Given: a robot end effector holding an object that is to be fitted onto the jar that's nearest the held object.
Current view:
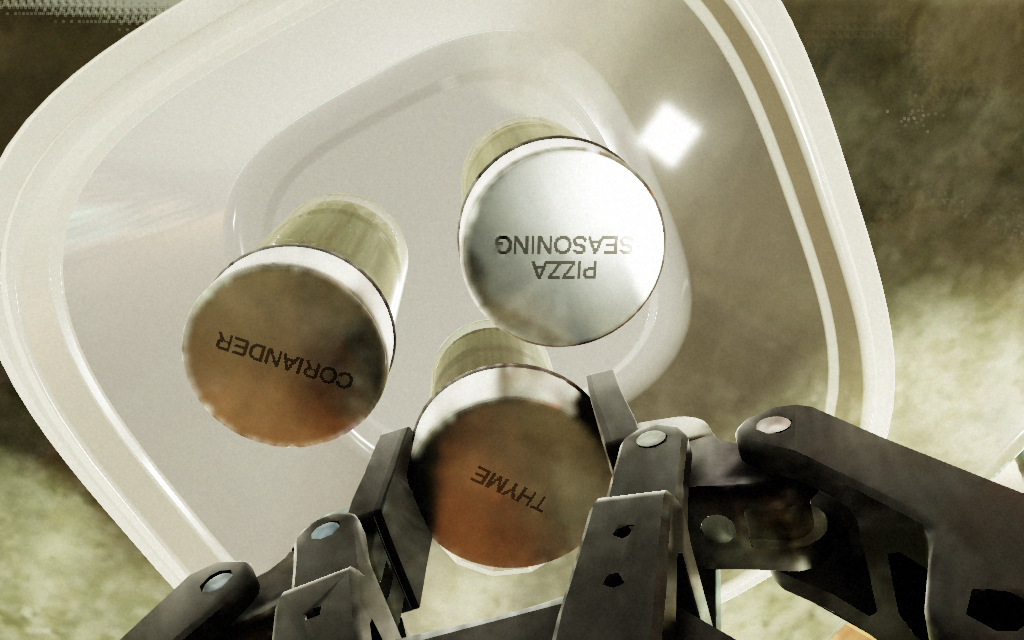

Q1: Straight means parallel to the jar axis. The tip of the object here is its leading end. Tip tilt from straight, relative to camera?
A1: 2° toward the camera.
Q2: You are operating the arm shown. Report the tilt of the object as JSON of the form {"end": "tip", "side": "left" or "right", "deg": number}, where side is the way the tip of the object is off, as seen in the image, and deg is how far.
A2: {"end": "tip", "side": "right", "deg": 4}
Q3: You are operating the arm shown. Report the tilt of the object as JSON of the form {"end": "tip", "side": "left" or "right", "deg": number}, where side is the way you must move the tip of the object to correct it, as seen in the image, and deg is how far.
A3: {"end": "tip", "side": "left", "deg": 4}
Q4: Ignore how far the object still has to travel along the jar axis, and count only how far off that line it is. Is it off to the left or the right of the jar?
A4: right
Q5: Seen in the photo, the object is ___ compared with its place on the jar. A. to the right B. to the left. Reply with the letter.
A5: A
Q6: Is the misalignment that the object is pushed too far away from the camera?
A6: No
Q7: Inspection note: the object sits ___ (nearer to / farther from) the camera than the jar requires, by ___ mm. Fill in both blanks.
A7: Nearer to, 21 mm
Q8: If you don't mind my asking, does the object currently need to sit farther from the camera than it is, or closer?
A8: farther
